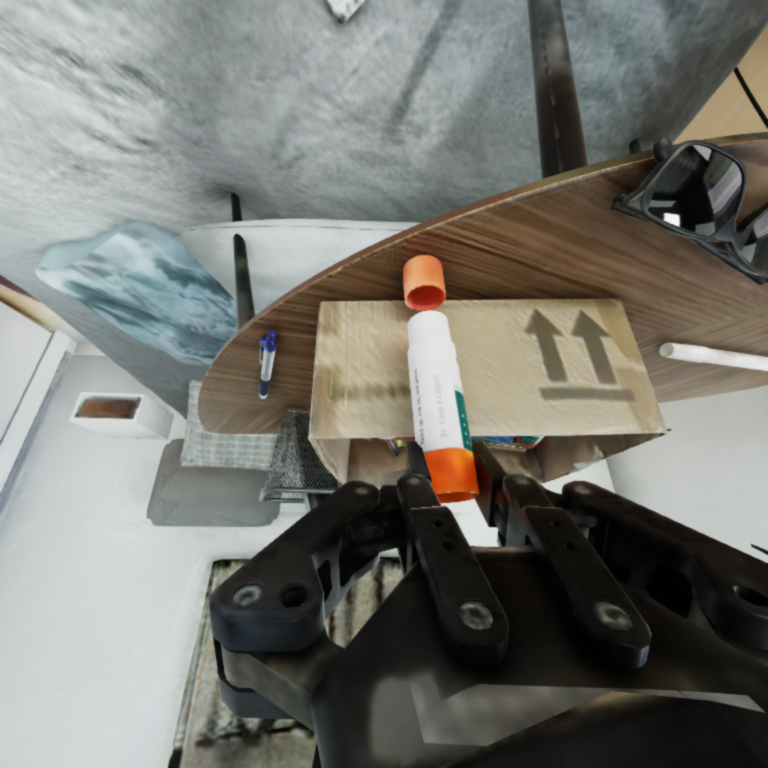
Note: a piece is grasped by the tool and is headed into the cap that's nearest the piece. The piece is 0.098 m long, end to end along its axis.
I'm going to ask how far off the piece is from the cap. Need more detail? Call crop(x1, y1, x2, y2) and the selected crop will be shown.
crop(290, 190, 570, 470)
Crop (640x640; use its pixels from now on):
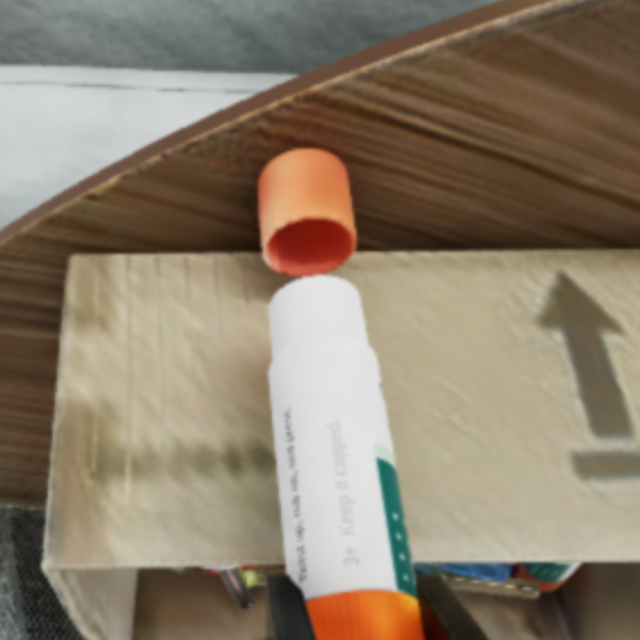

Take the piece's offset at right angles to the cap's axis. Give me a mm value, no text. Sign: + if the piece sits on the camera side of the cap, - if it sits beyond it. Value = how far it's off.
7

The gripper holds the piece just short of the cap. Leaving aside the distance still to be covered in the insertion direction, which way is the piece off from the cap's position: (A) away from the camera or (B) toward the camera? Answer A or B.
B

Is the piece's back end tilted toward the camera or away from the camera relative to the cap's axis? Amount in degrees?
4° toward

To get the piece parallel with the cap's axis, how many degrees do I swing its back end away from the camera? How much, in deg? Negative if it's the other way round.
4

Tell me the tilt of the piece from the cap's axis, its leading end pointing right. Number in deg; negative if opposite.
-1

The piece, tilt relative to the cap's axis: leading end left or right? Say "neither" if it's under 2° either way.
neither
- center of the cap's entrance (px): [308, 248]
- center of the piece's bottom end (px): [314, 306]
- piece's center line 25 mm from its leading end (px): [325, 388]
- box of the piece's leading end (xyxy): [268, 275, 360, 334]
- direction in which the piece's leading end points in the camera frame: [-0.04, -0.87, 0.49]
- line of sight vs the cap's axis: 51°
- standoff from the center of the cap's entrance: 25 mm
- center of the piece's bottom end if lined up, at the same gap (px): [316, 322]
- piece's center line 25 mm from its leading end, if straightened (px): [322, 391]
